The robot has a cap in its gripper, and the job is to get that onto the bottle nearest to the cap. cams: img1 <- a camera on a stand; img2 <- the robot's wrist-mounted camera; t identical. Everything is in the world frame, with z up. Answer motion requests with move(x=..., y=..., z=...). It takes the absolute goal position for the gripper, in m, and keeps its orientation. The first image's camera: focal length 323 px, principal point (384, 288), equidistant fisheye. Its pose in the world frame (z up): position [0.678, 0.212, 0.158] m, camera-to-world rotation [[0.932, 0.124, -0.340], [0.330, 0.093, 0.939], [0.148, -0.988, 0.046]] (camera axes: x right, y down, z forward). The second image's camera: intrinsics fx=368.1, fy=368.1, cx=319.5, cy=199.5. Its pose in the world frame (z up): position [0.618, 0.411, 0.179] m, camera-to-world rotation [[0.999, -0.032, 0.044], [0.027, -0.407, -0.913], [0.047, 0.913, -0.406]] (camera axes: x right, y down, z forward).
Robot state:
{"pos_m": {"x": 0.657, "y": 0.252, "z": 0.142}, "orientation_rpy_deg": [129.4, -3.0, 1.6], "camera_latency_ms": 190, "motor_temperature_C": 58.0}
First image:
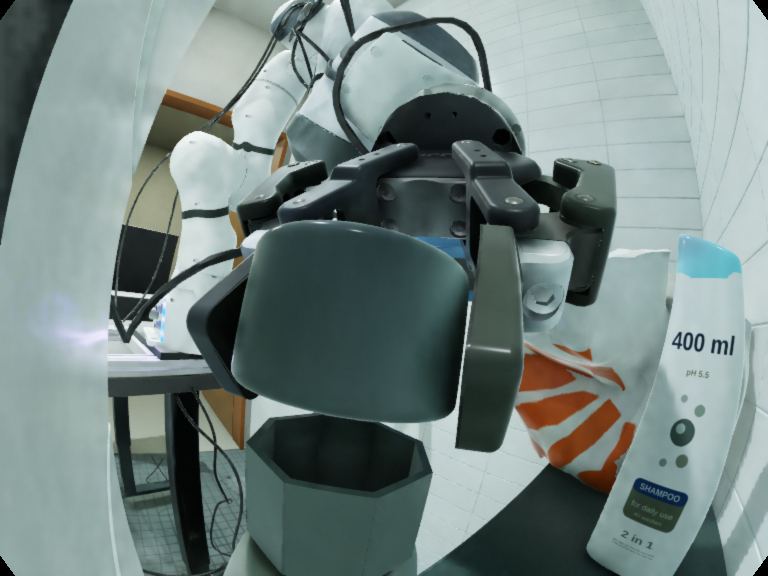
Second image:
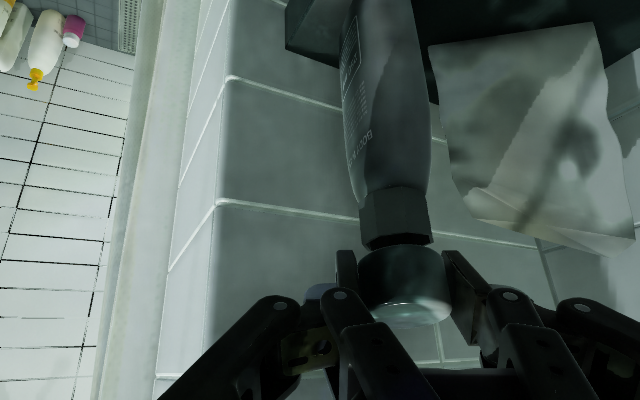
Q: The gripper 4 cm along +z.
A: move(x=0.657, y=0.252, z=0.182)
